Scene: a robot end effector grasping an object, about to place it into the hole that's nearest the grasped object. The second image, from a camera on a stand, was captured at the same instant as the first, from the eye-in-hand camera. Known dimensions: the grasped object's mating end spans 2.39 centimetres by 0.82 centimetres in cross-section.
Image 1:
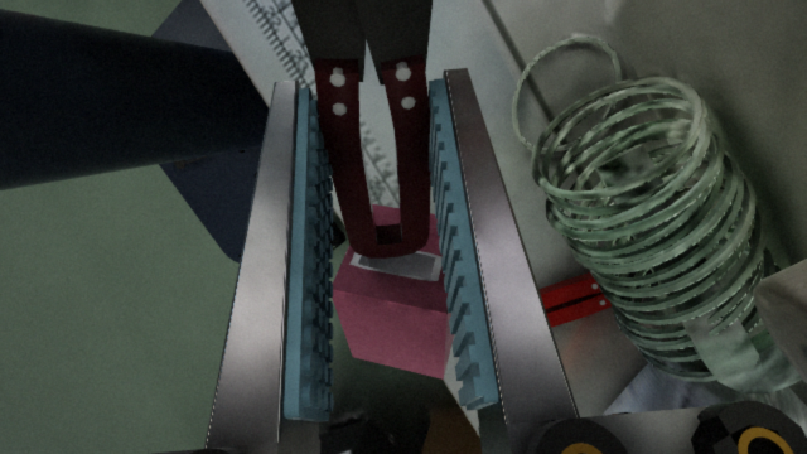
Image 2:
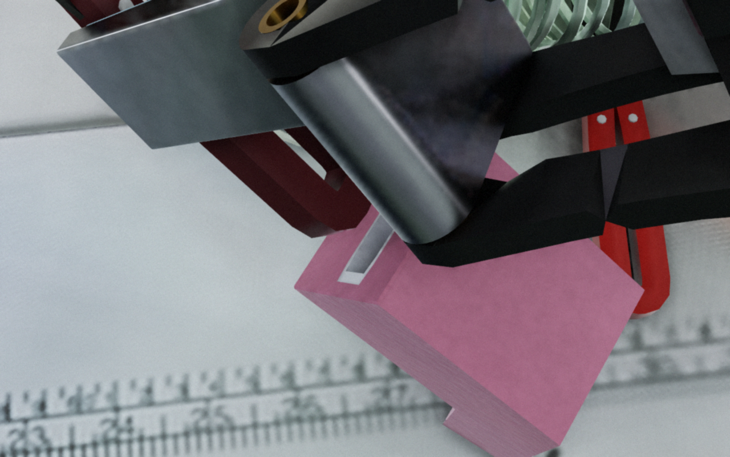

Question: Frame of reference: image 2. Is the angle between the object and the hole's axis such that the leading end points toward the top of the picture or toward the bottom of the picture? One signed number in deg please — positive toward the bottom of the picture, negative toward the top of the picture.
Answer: 4

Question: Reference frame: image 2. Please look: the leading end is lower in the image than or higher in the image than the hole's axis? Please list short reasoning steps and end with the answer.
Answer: Leading end at (359, 207), hole at (386, 221)
Gap along the axis ≈ 6.9 mm
Pushed straight in, it lands at (383, 227)
Its miss has a component of 6.8 px toward the bottom of the picture
Scale that way ≈ 4.91 px/mm
Offset = 6.8 / 4.91 = 1.4 mm
Answer: lower

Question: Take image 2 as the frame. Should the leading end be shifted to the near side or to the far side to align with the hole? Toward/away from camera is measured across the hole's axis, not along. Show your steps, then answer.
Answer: Image 2: leading end at (359, 207), hole at (386, 221)
Image 1: leading end at (390, 248), hole at (396, 260)
Let g be the gap along the axis, d the offset away from image 2's camera, and s the offset downward in image 2
s ≈ 1.4 mm
In image 2 it looks 6.1 mm out along the axis: 0.92 g + 0.4 d = 6.1
In image 1 it looks -1.5 mm across the axis (right is positive): 0.61 d - 0.79 s = -1.5
Solving: g = 6.9 mm, d = -0.6 mm
Answer: far side

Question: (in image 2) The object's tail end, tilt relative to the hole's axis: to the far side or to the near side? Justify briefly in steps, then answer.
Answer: If it were straight, the object would be seen about 69° from end-on
It's seen about 64° from end-on
Its tail end leans 69 - 64 = 5° to the near side, so its leading end points to the far side
Answer: near side

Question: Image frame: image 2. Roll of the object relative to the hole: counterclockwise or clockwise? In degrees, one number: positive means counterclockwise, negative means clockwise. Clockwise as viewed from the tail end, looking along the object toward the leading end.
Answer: 20

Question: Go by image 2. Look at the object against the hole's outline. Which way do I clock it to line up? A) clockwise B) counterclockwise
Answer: A
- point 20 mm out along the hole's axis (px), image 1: (392, 221)
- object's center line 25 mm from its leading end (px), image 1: (385, 200)
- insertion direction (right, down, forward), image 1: [0.05, 0.65, 0.76]
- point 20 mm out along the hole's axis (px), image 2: (314, 162)
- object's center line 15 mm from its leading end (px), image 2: (309, 159)
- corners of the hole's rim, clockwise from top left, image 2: (407, 173), (429, 172), (365, 273), (344, 270)
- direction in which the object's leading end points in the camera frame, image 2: [0.64, 0.61, 0.46]
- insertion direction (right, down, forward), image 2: [0.72, 0.58, 0.38]
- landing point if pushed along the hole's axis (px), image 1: (392, 260)
